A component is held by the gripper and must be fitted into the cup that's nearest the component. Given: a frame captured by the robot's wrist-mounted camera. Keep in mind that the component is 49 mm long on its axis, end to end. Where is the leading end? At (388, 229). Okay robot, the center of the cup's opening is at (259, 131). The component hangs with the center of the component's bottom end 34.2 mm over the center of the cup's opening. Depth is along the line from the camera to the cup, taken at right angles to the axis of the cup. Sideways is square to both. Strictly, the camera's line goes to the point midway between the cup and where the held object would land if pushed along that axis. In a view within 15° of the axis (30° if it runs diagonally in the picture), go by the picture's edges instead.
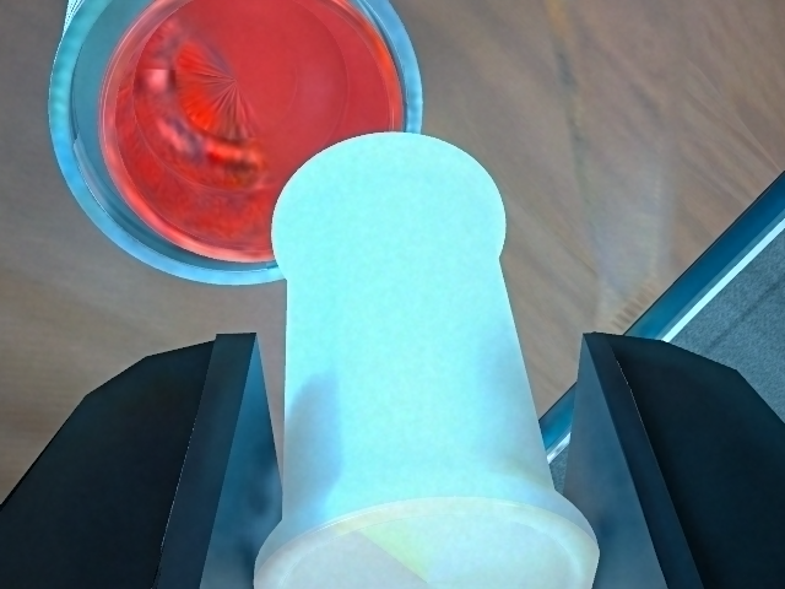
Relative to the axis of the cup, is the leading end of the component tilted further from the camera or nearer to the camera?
nearer
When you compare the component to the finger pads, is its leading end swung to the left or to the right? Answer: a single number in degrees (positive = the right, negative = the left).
-3
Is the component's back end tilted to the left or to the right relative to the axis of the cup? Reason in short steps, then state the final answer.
Leading end at (388, 229)
30 mm back along its center line: (409, 417)
If it were straight, that would be at (475, 368)
The difference has a component of 81.1 px to the left
At about 10.15 px/mm, that's 81.1 / 10.15 = 8.0 mm
Its back end leans asin(8.0 / 30) = 15° that way, so its leading end points to the right
Answer: left
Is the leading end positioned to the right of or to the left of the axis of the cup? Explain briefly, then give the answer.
Leading end at (388, 229), cup at (259, 131)
Gap along the axis ≈ 34.2 mm
Pushed straight in, it lands at (329, 134)
Its miss has a component of 60.4 px to the right
Scale that way ≈ 6.31 px/mm
Offset = 60.4 / 6.31 = 9.6 mm
Answer: right
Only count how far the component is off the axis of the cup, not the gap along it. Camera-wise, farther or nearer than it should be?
Farther
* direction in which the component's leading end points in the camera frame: [-0.07, -0.68, 0.73]
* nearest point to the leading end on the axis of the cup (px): (301, 228)
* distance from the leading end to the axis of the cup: 11.2 mm
